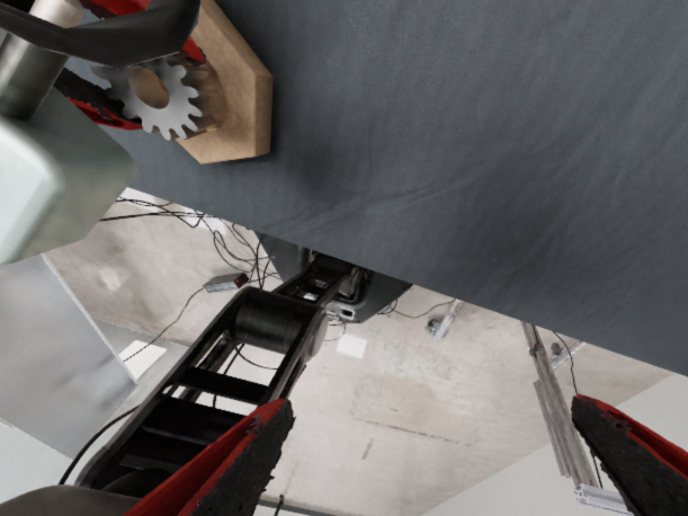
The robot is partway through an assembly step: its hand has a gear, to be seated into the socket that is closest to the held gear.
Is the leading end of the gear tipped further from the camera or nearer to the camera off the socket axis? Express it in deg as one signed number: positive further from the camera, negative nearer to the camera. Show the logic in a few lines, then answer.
If it were straight, the gear would be seen about 41° from end-on
It's seen about 26° from end-on
Its tail end leans 41 - 26 = 15° nearer to the camera, so its leading end points further from the camera
Answer: +15

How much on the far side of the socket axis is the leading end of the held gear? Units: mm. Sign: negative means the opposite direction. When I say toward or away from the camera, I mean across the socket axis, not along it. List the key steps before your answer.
Leading end at (176, 86), socket at (190, 87)
Gap along the axis ≈ 20.3 mm
Pushed straight in, it lands at (202, 88)
Its miss has a component of 11.7 px nearer to the camera
Scale that way ≈ 1.53 px/mm
Offset = 11.7 / 1.53 = 7.6 mm
Answer: -7.6

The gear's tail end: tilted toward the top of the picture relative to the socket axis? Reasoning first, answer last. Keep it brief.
Leading end at (176, 86)
20 mm back along its center line: (155, 87)
If it were straight, that would be at (143, 84)
The difference has a component of 2.6 px toward the bottom of the picture
At about 3.01 px/mm, that's 2.6 / 3.01 = 0.9 mm
Its tail end leans asin(0.9 / 20) = 3° that way, so its leading end points toward the top of the picture
Answer: no

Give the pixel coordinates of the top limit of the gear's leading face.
(151, 28)

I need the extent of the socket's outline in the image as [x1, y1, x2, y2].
[151, 35, 227, 130]

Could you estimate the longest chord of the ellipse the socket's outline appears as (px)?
106

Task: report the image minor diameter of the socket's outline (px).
57

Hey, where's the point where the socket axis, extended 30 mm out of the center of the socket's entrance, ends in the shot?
(147, 84)
